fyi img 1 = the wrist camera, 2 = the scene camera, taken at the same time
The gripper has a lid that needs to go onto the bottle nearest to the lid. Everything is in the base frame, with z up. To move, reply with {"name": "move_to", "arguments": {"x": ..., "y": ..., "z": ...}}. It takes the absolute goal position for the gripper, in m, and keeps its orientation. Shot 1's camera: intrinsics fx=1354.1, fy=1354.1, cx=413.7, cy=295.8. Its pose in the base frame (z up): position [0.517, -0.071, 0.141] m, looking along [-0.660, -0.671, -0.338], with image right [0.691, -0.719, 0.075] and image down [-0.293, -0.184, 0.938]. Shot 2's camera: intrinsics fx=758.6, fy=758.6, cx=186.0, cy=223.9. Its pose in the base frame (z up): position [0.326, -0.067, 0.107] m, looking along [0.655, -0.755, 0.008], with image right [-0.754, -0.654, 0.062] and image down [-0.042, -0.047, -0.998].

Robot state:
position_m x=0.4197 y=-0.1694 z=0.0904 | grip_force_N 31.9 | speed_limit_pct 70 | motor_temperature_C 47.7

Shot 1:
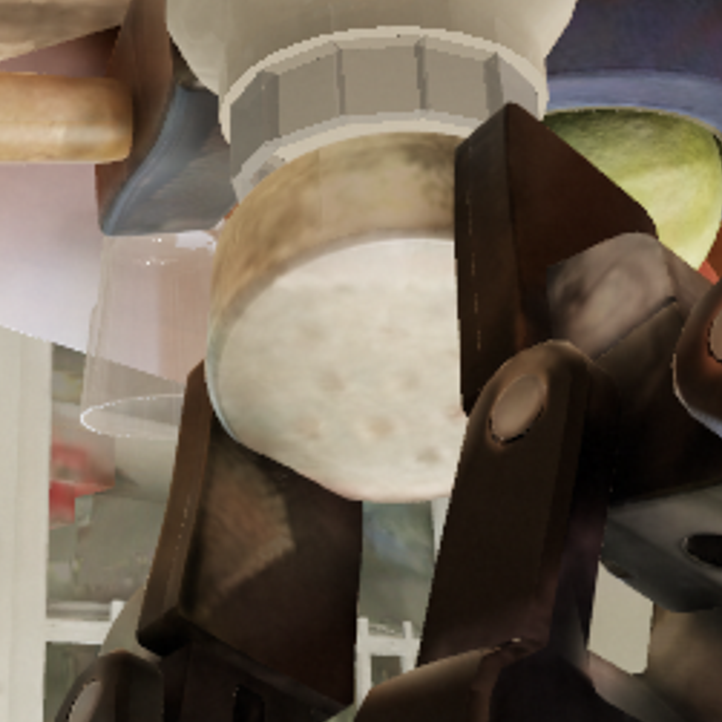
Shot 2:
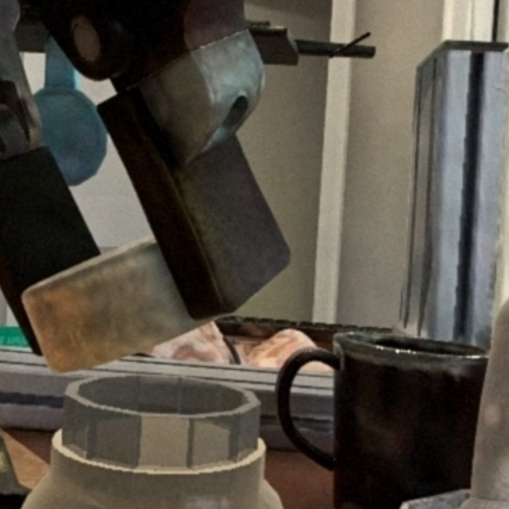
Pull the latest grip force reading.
31.9 N

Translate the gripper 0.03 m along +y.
{"name": "move_to", "arguments": {"x": 0.4197, "y": -0.1394, "z": 0.0904}}
